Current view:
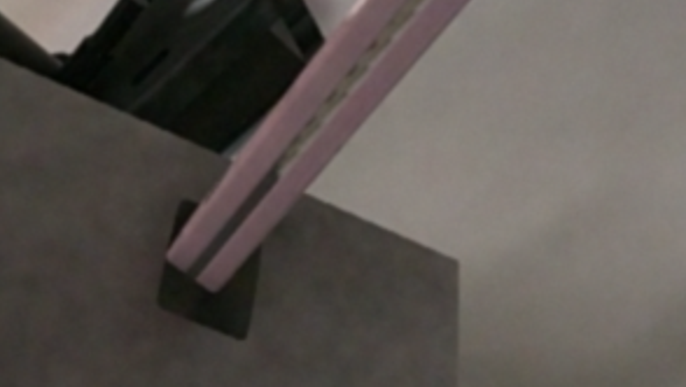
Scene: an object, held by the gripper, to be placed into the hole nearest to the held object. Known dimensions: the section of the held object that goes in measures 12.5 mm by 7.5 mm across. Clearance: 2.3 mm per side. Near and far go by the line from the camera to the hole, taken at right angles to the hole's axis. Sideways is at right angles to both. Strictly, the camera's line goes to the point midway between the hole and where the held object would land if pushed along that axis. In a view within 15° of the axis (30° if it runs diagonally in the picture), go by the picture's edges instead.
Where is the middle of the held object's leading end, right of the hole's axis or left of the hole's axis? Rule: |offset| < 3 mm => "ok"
ok
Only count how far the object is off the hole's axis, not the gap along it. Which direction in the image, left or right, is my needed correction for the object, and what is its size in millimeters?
Right, 2.0 mm
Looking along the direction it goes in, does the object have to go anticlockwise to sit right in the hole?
Yes
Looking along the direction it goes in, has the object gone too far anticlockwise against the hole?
No
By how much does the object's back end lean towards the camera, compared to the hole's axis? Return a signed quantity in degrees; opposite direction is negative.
0.7
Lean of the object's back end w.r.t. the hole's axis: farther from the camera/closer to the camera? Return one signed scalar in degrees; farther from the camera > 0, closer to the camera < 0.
-0.7
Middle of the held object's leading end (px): (200, 257)
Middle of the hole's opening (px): (212, 267)
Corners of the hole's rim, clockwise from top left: (179, 195), (265, 232), (247, 343), (154, 306)
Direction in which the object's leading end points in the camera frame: [-0.44, 0.59, 0.68]
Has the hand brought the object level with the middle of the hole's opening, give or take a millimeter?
Yes
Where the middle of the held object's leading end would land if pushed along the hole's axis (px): (199, 258)
